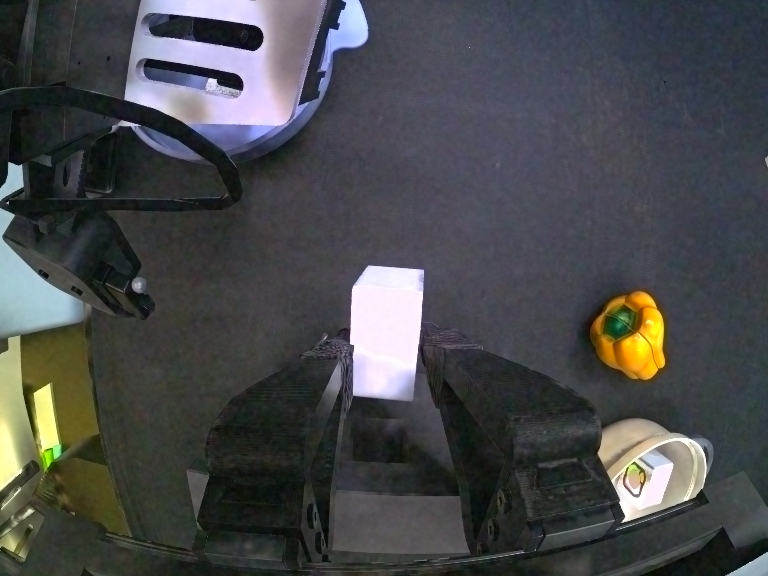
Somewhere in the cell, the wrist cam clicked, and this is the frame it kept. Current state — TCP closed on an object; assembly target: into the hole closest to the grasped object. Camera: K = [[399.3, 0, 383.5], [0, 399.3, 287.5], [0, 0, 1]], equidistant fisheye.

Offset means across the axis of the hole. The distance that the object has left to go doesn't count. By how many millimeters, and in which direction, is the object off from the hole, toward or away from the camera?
2.0 mm toward the camera
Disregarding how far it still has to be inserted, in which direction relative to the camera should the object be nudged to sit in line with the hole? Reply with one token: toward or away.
away
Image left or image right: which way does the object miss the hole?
Image right
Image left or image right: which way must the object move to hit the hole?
Image left
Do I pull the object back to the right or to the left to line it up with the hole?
left
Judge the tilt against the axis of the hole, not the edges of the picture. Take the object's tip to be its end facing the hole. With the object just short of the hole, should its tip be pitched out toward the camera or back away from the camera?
Out toward the camera
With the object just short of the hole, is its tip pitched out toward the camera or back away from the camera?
Back away from the camera
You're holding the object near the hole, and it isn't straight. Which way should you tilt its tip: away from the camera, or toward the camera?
toward
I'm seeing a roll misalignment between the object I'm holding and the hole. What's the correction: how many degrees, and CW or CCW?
5.4° CCW
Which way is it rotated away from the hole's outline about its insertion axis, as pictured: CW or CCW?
CW
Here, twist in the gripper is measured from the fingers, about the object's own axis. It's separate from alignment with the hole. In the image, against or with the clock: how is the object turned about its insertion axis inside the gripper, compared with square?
with the clock
